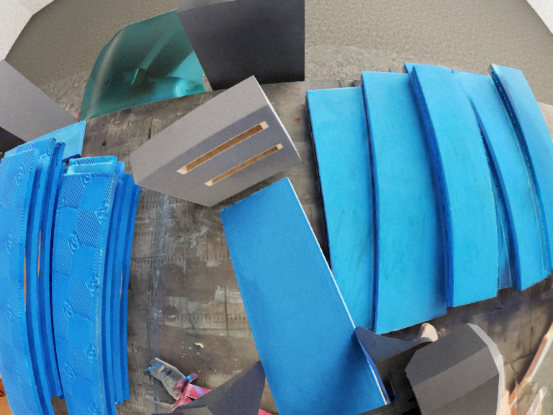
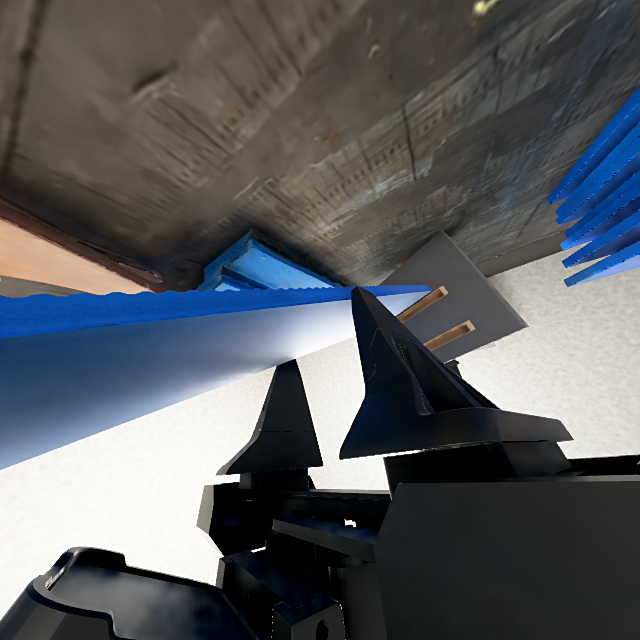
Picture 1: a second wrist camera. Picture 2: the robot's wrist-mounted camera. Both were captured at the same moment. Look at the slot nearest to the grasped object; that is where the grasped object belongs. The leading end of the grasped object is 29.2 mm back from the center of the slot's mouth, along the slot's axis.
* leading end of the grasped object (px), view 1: (253, 194)
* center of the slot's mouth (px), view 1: (242, 165)
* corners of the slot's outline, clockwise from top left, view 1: (208, 181), (276, 145), (278, 149), (213, 183)
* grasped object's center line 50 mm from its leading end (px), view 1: (271, 247)
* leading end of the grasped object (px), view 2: (402, 307)
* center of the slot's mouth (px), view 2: (414, 310)
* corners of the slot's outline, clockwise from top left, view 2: (389, 322), (439, 288), (444, 295), (393, 328)
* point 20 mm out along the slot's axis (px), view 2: (406, 309)
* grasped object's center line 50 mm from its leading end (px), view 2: (381, 312)
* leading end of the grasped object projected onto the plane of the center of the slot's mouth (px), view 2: (414, 308)
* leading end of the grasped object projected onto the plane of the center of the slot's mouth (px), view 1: (242, 166)
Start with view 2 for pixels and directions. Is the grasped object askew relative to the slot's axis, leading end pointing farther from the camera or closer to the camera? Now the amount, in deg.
farther, 7°
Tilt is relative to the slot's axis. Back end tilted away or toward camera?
toward
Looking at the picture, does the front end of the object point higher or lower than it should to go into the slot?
higher
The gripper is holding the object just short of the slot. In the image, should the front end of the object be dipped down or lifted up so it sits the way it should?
down
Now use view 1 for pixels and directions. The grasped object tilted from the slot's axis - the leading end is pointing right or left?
right
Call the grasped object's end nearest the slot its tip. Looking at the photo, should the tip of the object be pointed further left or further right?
It should be pointed further left.
